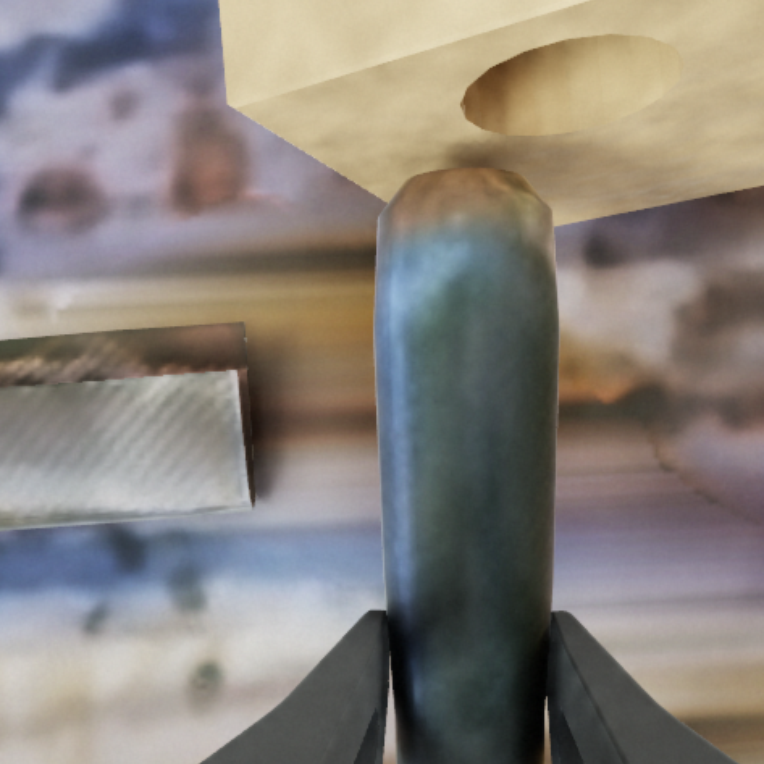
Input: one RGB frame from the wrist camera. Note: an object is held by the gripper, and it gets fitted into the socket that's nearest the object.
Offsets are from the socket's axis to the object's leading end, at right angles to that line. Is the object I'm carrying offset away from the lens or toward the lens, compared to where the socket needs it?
It's offset away from the lens.

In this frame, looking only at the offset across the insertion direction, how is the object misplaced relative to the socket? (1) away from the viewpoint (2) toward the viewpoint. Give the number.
1

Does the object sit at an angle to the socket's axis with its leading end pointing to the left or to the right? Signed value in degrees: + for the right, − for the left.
5

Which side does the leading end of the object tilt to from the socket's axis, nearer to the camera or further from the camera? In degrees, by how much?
5° nearer

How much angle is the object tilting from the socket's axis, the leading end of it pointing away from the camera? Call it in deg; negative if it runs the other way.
-5

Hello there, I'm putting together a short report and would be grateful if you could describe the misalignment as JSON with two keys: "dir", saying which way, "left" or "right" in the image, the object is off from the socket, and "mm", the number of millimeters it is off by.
{"dir": "left", "mm": 15.9}

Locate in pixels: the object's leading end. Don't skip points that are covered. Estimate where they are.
[464, 183]

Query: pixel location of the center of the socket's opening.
[569, 91]

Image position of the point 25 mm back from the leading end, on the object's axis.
[465, 350]

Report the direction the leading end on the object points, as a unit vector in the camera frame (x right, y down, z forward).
[-0.01, -1.00, -0.06]

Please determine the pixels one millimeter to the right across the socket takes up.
7.6

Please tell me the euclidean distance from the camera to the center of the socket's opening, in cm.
10.6 cm

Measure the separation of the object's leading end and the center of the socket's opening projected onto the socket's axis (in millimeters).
6.5

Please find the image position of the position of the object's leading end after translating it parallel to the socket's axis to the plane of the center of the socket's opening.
[460, 141]

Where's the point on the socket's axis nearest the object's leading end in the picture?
[573, 139]

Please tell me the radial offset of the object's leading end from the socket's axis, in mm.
19.4
